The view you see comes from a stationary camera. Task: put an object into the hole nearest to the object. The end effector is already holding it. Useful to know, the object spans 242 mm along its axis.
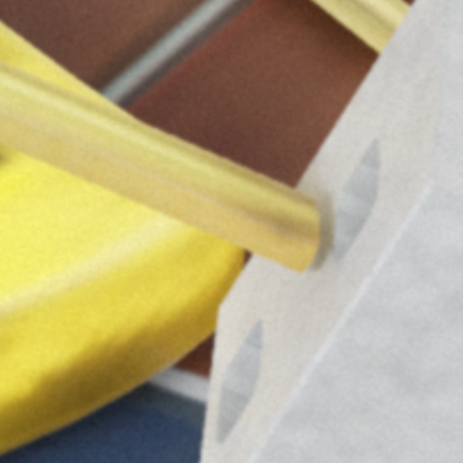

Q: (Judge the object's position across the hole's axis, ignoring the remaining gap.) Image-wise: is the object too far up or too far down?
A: Too far down
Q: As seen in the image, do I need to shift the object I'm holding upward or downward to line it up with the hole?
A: upward
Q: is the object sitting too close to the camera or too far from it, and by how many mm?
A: too far from the camera, 5.0 mm
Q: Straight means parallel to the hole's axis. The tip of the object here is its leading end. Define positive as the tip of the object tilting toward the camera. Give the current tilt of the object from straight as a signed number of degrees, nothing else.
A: -6
